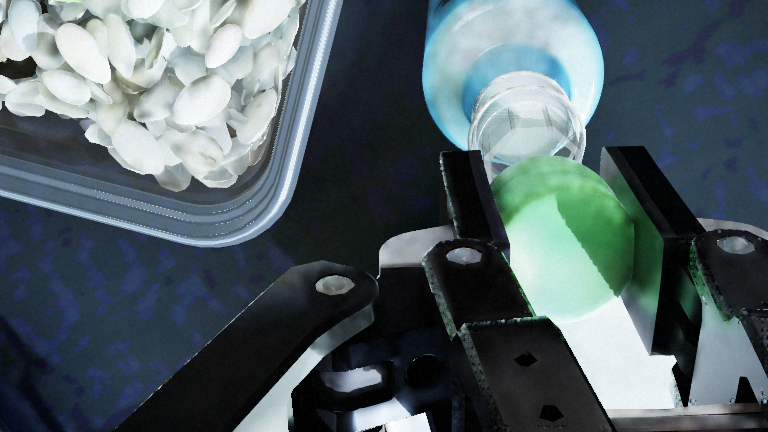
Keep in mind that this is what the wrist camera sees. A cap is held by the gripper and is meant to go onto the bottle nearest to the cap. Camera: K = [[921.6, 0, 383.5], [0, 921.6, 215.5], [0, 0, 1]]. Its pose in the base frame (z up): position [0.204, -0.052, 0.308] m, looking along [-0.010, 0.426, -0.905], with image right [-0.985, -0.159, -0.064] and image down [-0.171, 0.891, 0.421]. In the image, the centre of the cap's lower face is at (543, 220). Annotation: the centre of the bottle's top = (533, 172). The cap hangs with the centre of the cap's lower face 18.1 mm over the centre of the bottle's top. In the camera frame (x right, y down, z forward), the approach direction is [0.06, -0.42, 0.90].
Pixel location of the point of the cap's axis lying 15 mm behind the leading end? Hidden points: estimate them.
(560, 249)
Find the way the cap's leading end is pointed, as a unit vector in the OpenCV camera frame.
[-0.03, -0.33, 0.94]
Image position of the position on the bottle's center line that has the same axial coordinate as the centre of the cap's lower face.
(541, 210)
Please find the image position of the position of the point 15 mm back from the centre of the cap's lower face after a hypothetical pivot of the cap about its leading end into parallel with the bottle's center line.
(551, 257)
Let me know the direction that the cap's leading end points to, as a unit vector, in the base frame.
[0.08, 0.11, -0.99]
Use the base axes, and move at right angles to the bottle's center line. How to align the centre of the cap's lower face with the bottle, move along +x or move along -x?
+x
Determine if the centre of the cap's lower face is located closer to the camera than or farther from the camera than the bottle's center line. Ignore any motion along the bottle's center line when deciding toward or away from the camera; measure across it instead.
farther
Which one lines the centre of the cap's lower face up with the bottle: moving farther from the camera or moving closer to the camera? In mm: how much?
closer, 2.0 mm
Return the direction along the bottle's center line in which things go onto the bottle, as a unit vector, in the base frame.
[0.00, 0.00, -1.00]
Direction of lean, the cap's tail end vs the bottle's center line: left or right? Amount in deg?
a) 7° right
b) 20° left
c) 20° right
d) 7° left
a
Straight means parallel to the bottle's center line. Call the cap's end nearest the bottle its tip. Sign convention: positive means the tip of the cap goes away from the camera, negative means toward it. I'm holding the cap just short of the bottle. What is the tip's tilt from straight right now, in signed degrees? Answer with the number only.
4
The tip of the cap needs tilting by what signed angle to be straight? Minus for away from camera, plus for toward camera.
+4°
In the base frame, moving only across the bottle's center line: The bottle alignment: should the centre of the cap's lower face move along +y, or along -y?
-y
